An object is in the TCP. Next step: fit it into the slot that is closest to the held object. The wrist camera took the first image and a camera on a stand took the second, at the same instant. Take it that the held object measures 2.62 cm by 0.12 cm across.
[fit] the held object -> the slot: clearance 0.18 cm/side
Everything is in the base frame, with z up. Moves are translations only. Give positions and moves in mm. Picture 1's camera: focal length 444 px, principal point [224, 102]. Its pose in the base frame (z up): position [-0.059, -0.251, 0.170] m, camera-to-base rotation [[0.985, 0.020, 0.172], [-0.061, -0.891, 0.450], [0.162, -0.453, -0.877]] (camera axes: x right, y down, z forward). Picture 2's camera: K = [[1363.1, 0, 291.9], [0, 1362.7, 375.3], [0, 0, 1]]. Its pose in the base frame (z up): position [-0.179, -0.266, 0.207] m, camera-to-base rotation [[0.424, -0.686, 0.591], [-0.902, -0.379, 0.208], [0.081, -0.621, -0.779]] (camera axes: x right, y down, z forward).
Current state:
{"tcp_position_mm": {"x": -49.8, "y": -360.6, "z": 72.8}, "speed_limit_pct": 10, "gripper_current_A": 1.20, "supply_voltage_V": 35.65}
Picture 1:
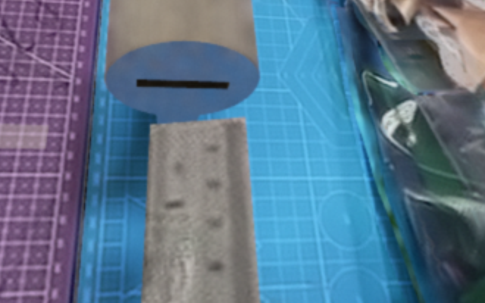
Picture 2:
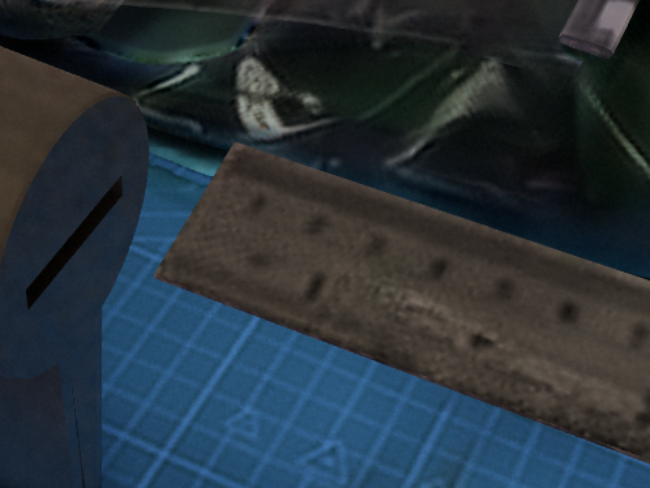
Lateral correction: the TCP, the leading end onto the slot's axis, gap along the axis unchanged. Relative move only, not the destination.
{"x": -2.3, "y": 0.0, "z": -15.1}
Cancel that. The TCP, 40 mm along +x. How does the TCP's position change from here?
{"x": 40.0, "y": 0.0, "z": 0.0}
